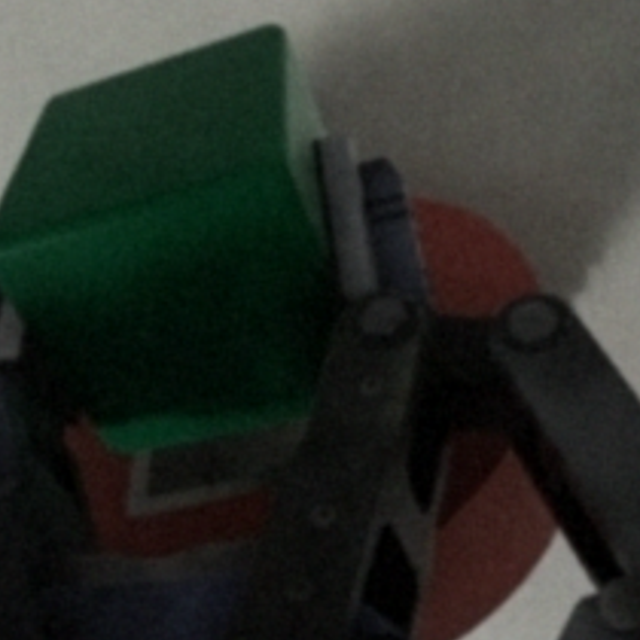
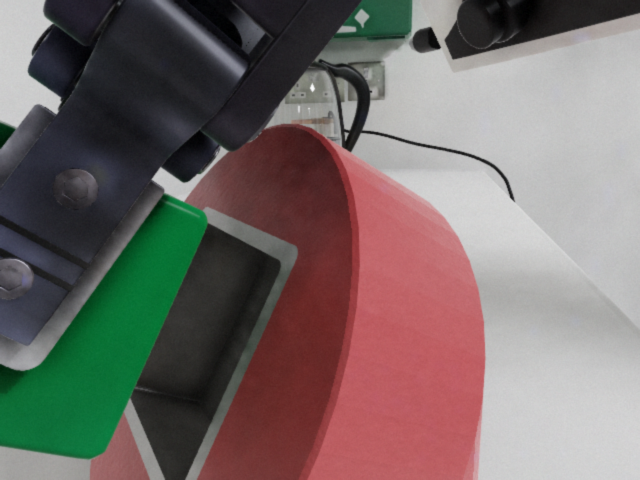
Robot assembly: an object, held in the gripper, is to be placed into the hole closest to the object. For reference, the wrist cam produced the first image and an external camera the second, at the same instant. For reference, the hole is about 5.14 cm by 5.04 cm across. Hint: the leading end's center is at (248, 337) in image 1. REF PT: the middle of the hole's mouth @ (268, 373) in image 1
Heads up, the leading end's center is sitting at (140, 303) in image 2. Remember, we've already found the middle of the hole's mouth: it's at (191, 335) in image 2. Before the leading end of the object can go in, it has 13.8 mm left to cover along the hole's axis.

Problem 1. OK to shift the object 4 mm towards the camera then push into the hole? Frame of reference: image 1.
Not yet. That move goes the wrong way. Tilt the object's rear end 4.2 degrees left, pivoting on its leading end. Shift the object 4 mm away from the camera. Then slide it straight in.

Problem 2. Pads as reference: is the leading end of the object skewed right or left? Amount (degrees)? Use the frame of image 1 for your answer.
3.3 degrees right

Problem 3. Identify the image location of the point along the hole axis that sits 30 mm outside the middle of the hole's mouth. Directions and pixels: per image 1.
(202, 270)

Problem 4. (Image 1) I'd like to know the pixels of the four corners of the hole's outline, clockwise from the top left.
(170, 323), (375, 255), (399, 433), (144, 498)

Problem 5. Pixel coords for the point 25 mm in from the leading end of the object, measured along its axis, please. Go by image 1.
(198, 240)

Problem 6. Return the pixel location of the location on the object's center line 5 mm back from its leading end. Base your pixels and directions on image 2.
(118, 296)

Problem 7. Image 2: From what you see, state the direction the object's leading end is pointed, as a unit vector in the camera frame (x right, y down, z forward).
[0.80, 0.37, 0.48]

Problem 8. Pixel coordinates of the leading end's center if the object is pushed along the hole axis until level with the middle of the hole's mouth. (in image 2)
(194, 320)

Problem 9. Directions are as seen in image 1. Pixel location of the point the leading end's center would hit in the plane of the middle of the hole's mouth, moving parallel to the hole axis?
(277, 382)
